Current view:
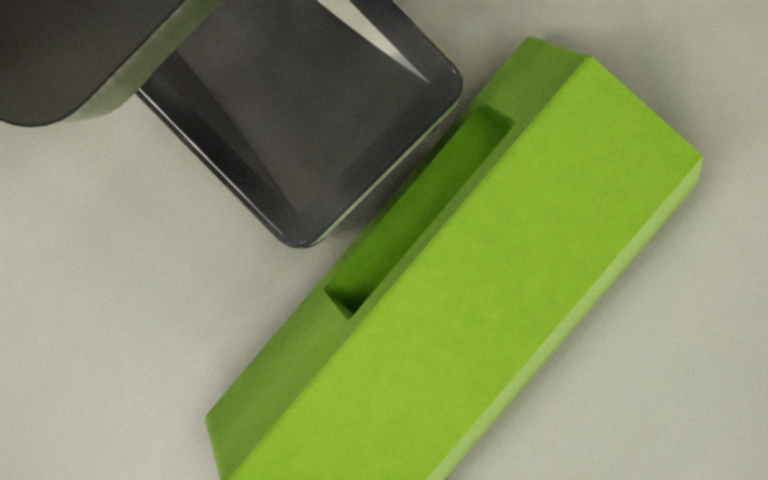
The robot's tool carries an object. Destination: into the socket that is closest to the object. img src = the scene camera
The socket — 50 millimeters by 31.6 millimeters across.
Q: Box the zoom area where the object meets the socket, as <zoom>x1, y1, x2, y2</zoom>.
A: <zoom>180, 0, 650, 470</zoom>
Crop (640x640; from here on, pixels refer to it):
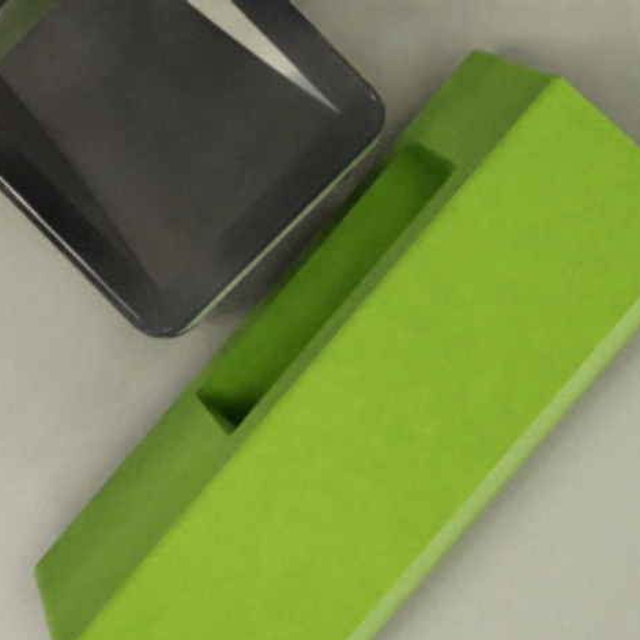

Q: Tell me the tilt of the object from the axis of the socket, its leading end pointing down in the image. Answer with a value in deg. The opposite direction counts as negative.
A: 5.3

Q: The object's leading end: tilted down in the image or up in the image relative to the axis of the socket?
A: down

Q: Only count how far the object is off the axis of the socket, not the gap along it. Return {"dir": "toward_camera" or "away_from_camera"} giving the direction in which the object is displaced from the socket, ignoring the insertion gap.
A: {"dir": "away_from_camera"}

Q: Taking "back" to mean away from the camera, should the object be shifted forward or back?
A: forward

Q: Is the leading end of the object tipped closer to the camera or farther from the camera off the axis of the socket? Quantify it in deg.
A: closer, 14.4 degrees
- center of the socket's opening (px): (321, 284)
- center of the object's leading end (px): (280, 239)
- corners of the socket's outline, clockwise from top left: (411, 138), (460, 165), (225, 441), (195, 393)
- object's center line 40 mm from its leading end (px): (89, 44)
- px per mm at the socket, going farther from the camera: 1.7
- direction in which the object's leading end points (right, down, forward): [0.70, 0.71, 0.00]
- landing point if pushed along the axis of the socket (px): (315, 268)
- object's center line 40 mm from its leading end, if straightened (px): (72, 63)
